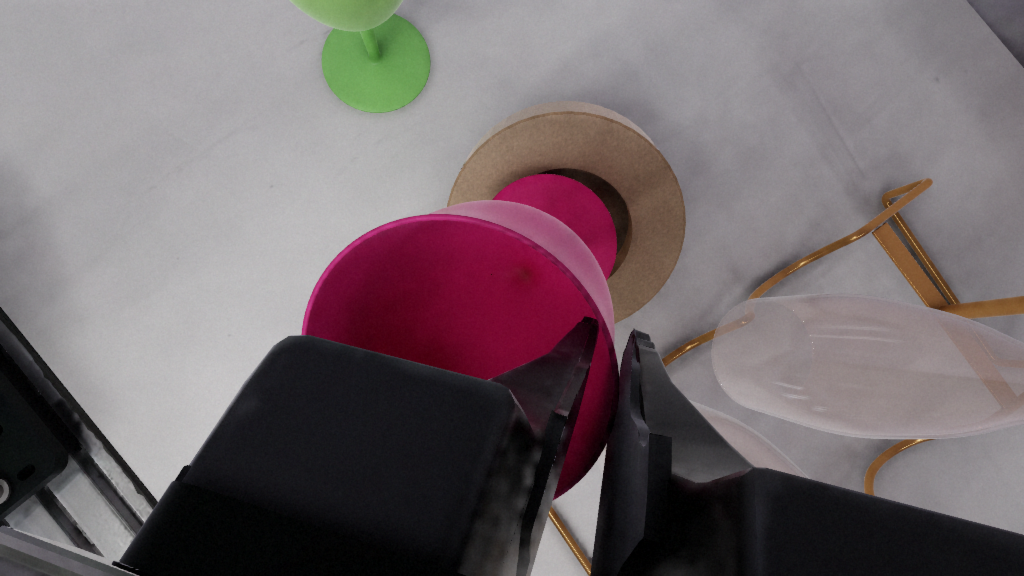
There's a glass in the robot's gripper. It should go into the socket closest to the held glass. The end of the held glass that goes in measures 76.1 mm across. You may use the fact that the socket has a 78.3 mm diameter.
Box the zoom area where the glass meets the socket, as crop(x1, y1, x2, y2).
crop(270, 40, 790, 560)
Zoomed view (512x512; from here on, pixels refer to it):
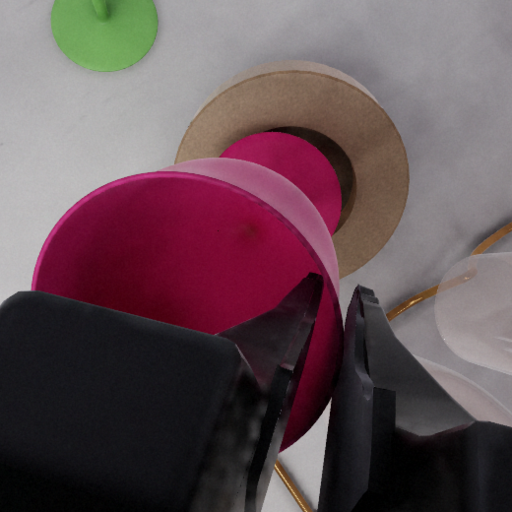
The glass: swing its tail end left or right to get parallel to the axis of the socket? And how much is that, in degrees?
7.8° right
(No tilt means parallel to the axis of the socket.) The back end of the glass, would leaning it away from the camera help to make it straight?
Yes
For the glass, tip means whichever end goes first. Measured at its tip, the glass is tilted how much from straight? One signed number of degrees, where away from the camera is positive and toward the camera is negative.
+12.3°
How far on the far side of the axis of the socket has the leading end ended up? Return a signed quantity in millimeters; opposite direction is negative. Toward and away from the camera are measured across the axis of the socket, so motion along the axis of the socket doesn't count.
-2
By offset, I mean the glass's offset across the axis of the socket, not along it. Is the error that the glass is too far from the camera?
No
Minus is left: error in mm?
-10 mm
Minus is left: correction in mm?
10 mm
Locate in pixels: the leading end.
[271, 201]
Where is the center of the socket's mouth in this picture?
[288, 192]
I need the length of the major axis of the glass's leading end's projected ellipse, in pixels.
137
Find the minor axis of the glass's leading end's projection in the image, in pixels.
133
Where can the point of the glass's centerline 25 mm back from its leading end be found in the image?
[264, 211]
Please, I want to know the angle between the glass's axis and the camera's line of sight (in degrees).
14.4
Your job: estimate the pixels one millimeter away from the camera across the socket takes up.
1.6
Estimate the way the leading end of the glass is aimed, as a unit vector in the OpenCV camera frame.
[0.21, -0.28, 0.94]
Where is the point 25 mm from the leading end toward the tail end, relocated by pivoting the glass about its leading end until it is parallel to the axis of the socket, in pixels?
[271, 221]
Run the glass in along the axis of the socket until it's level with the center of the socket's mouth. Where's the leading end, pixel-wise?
[271, 189]
